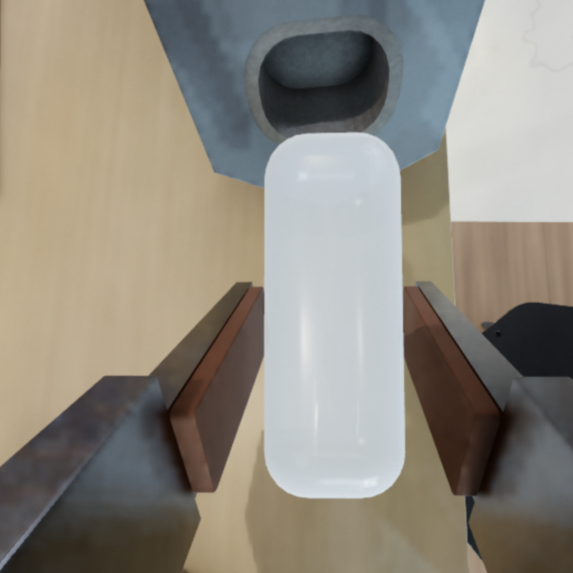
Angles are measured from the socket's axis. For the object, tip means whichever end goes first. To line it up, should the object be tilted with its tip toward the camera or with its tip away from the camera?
Tilt it 18° with its tip away from the camera.

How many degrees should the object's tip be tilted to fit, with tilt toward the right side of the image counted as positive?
-8°

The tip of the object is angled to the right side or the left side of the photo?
It is angled to the right side.

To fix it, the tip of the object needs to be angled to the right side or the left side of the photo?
It needs to be angled to the left side.
